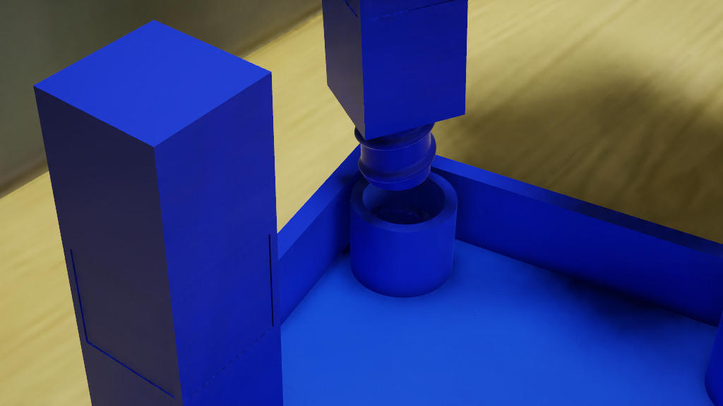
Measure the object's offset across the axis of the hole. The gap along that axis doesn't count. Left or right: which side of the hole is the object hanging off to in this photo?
left

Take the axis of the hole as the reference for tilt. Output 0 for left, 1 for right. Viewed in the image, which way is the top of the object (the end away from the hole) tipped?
0

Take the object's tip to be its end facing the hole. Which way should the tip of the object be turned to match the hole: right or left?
Left

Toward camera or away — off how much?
2.6 mm away from the camera.
